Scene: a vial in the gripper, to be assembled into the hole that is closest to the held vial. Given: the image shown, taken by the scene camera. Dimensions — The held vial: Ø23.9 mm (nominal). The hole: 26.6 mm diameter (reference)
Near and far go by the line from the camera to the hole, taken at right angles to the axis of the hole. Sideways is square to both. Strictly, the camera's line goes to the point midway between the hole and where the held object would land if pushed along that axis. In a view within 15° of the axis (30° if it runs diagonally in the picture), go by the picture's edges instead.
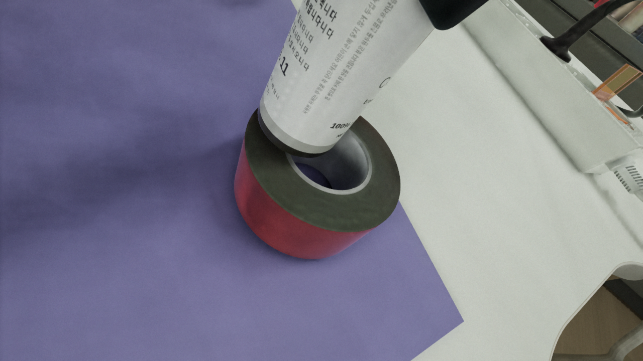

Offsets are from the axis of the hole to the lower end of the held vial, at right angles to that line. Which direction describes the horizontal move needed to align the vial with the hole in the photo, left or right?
Right
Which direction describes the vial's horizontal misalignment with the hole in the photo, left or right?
Left
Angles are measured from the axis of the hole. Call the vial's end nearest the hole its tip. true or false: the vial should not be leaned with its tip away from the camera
false
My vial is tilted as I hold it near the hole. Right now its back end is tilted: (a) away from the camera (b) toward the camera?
a
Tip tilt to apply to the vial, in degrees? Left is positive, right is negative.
-4°
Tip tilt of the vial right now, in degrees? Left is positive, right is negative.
+4°
